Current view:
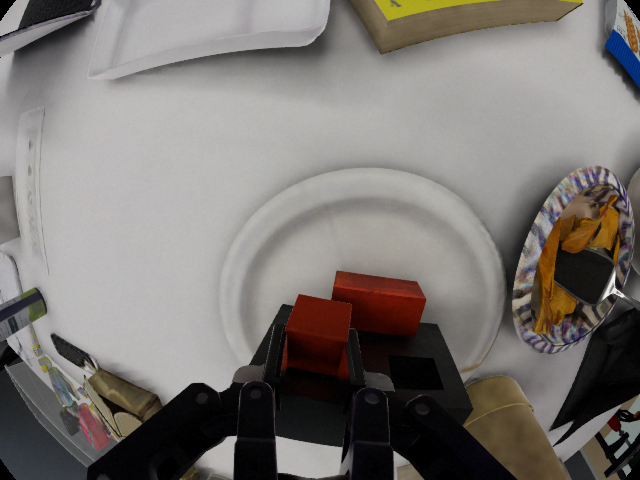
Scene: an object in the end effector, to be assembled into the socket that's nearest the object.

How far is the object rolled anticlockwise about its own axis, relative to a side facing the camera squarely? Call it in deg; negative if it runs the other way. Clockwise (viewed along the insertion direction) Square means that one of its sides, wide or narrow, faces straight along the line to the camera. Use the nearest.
-4

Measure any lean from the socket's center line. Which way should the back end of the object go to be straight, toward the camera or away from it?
Away from the camera, by 11°.

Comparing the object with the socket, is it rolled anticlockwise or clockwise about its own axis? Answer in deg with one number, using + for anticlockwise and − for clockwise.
-1

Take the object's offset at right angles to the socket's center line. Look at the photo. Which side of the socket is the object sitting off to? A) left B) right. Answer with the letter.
B

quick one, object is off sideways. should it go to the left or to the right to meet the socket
to the left

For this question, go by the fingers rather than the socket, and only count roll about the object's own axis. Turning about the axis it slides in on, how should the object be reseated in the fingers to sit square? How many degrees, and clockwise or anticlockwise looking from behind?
9 degrees anticlockwise

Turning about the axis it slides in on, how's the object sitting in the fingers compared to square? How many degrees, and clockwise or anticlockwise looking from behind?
9 degrees clockwise

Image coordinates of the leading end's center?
[315, 352]

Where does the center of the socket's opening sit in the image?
[311, 360]

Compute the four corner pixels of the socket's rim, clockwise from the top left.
[290, 340], [339, 349], [335, 382], [278, 372]

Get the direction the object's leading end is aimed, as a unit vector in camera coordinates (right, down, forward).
[-0.11, 0.89, 0.45]

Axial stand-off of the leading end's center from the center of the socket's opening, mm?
5 mm

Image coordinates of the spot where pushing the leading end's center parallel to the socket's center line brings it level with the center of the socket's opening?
[314, 359]

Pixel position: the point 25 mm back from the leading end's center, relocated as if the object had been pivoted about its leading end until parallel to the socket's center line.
[320, 314]
